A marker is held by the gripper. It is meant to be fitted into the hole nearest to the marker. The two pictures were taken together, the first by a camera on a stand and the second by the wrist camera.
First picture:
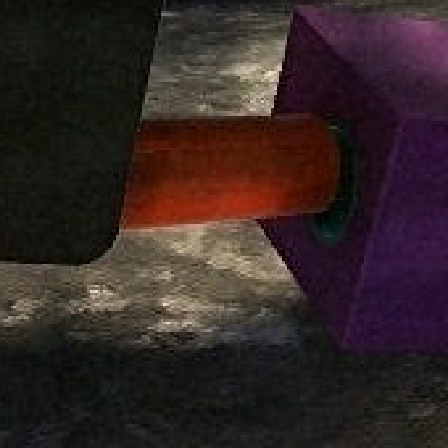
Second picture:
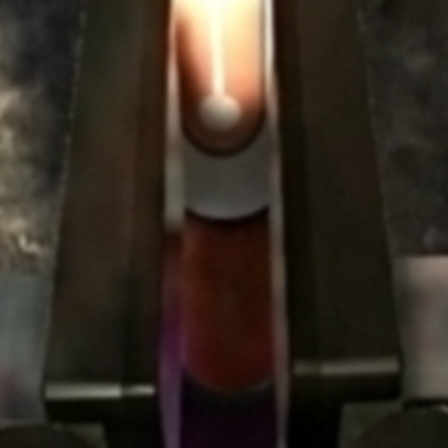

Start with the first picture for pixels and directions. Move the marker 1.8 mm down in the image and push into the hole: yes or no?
No. Swing the marker's back end 6 degrees up in the image and 9 degrees farther from the camera, pivoting on its leading end. Then make that move, and push it straight in.
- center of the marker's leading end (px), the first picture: (315,163)
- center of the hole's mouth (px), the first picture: (330,181)
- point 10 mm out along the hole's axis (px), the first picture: (240,176)
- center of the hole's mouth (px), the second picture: (225,346)
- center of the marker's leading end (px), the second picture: (231,350)
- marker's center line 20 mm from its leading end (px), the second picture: (227,207)
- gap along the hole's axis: 2.0 mm
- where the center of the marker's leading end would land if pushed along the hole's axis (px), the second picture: (228,361)
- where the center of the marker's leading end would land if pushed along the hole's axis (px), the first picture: (332,164)
